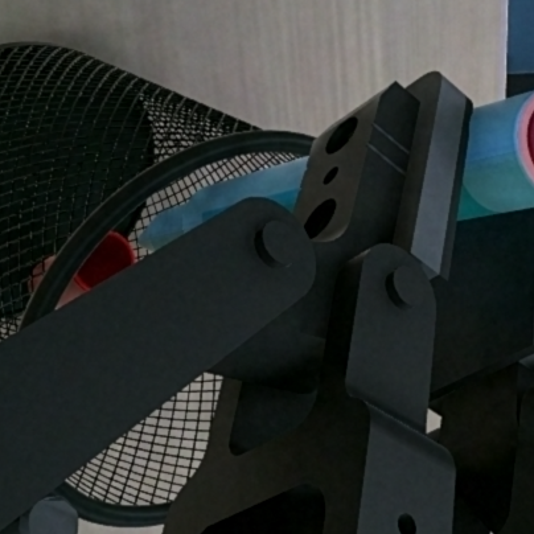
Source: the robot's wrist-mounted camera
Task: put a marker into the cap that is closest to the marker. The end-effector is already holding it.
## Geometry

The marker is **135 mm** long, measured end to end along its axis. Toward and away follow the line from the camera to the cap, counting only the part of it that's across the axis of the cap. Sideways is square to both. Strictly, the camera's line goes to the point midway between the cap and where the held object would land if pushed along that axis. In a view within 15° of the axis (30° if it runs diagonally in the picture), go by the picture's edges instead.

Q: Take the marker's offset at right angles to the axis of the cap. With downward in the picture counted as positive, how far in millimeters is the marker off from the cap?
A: -1 mm
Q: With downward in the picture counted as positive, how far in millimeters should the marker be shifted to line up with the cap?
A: +1 mm
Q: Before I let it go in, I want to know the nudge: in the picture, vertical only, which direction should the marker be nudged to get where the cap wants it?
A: Down
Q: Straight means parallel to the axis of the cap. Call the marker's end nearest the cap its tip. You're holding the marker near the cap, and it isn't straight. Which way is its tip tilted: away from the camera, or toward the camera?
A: toward
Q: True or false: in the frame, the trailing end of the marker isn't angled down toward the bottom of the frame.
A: False
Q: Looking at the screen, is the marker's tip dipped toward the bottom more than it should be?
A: No
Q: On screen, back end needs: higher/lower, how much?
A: Higher, 5°
